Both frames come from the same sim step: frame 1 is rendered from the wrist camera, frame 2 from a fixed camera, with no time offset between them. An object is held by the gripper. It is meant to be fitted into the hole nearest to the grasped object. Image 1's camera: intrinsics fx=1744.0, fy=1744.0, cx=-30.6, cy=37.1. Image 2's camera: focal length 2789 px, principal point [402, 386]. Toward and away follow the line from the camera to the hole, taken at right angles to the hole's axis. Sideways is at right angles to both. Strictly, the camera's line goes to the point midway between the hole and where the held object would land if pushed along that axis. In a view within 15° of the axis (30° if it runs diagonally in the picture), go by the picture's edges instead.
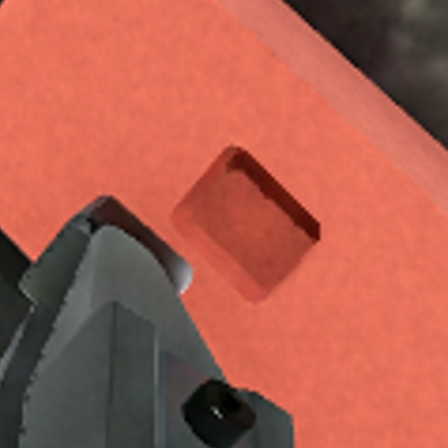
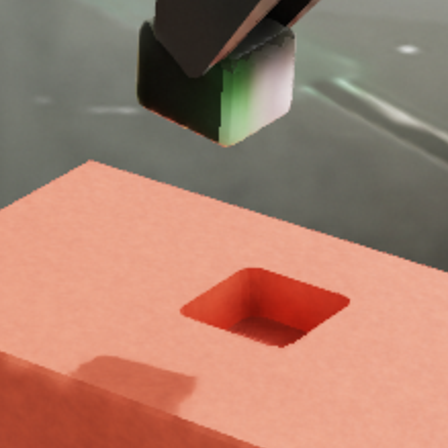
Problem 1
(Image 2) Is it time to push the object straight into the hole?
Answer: Not yet. Swing the object's back end 6° left and 7° to the far side, pivoting on its leading end. Shift the object 4.4 mm right and 1.2 mm to the far side. Then push it straight in.
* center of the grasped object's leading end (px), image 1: [123, 264]
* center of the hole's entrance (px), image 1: [244, 224]
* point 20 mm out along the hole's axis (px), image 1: [179, 249]
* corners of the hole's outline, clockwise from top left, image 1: [232, 138], [327, 229], [255, 310], [164, 219]
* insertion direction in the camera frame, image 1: [0.50, -0.05, 0.86]
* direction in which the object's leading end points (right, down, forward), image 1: [0.40, -0.17, 0.90]
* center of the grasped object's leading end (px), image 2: [213, 110]
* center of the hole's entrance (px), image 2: [265, 305]
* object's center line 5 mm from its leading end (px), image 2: [215, 71]
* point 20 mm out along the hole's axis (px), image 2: [255, 149]
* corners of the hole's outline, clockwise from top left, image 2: [172, 312], [248, 264], [357, 299], [282, 350]
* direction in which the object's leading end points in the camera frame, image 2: [-0.09, 0.79, 0.60]
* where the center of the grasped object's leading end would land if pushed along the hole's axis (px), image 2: [227, 313]
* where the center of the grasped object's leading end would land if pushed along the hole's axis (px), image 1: [210, 231]
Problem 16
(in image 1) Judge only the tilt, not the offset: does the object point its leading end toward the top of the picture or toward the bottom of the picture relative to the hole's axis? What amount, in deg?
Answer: 9° up
